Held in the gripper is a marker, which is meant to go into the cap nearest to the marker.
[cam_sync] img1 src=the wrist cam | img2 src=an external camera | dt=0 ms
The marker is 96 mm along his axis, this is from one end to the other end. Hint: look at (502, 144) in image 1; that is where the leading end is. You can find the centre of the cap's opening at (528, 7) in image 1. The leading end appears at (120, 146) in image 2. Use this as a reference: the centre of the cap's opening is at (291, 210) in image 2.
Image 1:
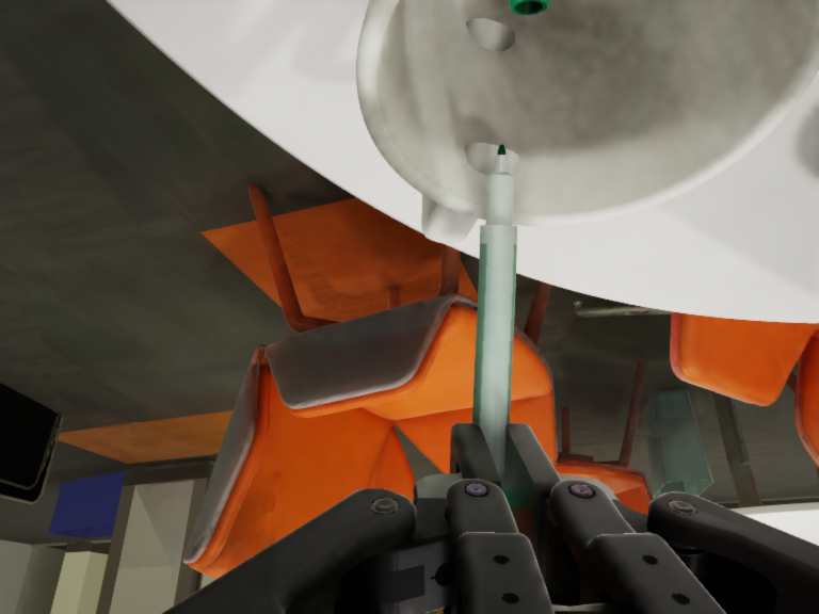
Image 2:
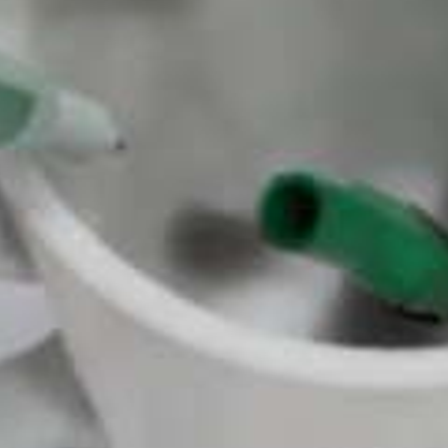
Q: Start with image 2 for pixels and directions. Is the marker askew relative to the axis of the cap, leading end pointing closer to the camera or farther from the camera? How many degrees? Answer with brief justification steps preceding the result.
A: If it were straight, the marker would be seen about 30° from end-on
It's seen about 31° from end-on
Its back end leans 31 - 30 = 1° farther from the camera, so its leading end points closer to the camera
Final answer: 1° closer
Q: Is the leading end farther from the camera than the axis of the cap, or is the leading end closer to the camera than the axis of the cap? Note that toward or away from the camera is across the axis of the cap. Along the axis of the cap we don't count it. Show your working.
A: Image 2: leading end at (120, 146), cap at (291, 210)
Image 1: leading end at (502, 144), cap at (528, 7)
Let g be the gap along the axis, d the offset away from image 2's camera, and s the offset downward in image 2
s ≈ 0.2 mm
In image 2 it looks 20.4 mm out along the axis: 0.44 g + 0.9 d = 20.4
In image 1 it looks 32.2 mm out along the axis: 0.93 g + 0.07 d + 0.37 s = 32.2
Solving: g = 34.1 mm, d = 6.0 mm
Final answer: Farther
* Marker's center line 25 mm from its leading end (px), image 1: (498, 239)
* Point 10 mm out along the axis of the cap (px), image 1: (527, 47)
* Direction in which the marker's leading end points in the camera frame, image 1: [0.03, -1.00, -0.07]
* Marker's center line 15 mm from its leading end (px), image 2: (51, 120)
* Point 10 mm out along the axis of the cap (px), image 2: (257, 197)
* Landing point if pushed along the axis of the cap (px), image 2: (251, 197)
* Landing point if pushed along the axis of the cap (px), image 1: (506, 10)
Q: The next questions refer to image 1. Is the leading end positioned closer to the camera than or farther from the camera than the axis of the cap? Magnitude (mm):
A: 1.4 mm farther
